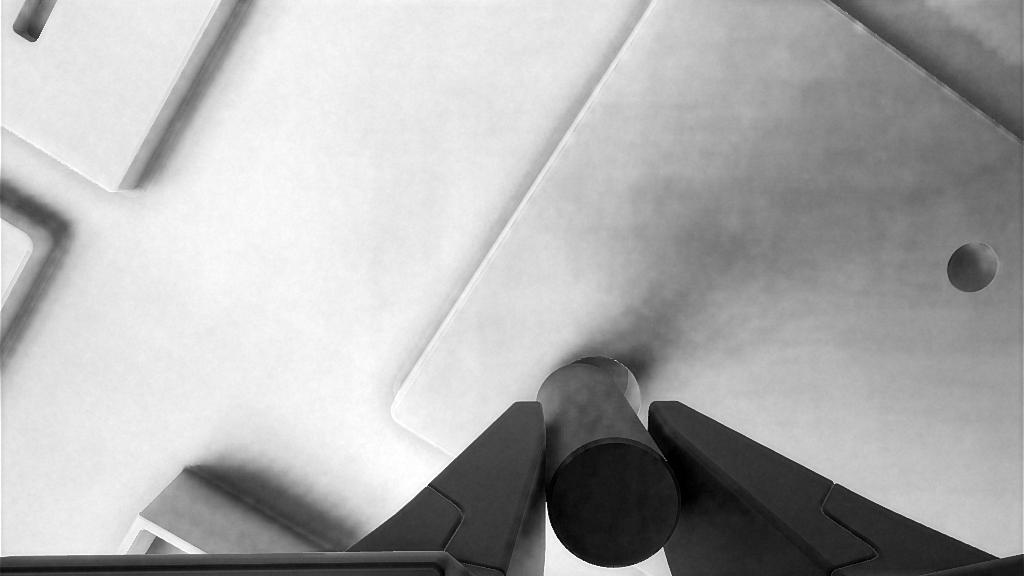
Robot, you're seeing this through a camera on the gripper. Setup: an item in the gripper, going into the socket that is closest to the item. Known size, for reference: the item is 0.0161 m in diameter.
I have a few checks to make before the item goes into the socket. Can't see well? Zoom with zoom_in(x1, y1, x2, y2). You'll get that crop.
zoom_in(440, 216, 800, 576)
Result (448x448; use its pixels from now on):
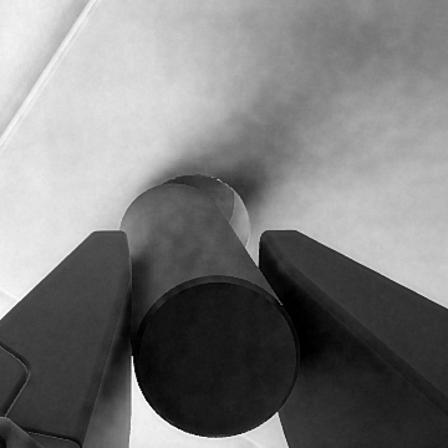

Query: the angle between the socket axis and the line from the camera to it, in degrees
20

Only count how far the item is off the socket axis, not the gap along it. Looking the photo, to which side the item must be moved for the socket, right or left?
Right

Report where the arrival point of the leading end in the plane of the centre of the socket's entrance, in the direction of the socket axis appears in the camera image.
[171, 231]

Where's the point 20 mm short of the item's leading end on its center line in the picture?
[186, 273]

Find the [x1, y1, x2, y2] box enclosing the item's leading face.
[119, 183, 226, 288]

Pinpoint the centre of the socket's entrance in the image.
[193, 229]

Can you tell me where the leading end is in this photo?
[172, 236]

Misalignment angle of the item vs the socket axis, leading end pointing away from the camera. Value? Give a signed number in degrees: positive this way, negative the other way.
6

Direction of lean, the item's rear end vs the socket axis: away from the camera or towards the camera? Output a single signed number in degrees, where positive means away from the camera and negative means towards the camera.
-6

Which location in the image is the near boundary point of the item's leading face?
[156, 185]

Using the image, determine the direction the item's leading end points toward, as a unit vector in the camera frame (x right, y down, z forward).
[0.00, -0.08, 1.00]
